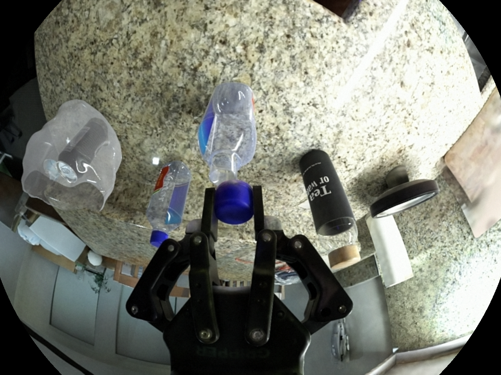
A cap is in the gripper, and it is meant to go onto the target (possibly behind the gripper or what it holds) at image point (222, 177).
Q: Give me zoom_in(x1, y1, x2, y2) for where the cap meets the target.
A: zoom_in(190, 130, 290, 230)
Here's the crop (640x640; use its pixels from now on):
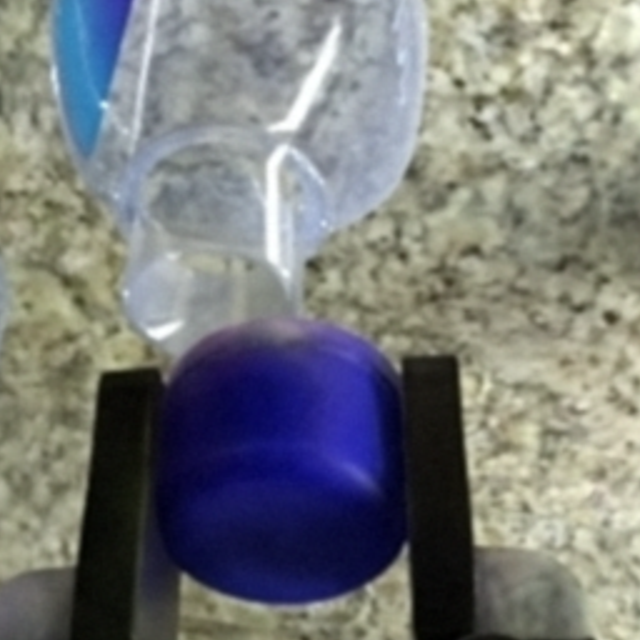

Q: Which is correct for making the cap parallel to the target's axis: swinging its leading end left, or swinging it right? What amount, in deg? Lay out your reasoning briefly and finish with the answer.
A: Leading end at (285, 406)
20 mm back along its center line: (280, 533)
If it were straight, that would be at (281, 542)
The difference has a component of 2.5 px left
At about 8.65 px/mm, that's 2.5 / 8.65 = 0.3 mm
Its tail end leans asin(0.3 / 20) = 1° that way, so its leading end points right
So: 1° left

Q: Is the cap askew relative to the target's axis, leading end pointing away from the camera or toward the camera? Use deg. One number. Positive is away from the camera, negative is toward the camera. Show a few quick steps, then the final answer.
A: If it were straight, the cap would be seen about 52° from end-on
It's seen about 47° from end-on
Its tail end leans 52 - 47 = 5° toward the camera, so its leading end points away from the camera
So: 5

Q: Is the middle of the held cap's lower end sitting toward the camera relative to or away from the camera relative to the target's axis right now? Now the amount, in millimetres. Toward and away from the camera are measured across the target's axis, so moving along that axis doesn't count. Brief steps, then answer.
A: Leading end at (285, 406), target at (211, 306)
Gap along the axis ≈ 18.7 mm
Pushed straight on, it lands at (289, 297)
Its miss has a component of 13.5 px toward the camera
Scale that way ≈ 4.94 px/mm
Offset = 13.5 / 4.94 = 2.7 mm
So: 2.7 mm toward
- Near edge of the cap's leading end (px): (294, 316)
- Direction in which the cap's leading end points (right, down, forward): [-0.03, -0.70, 0.71]
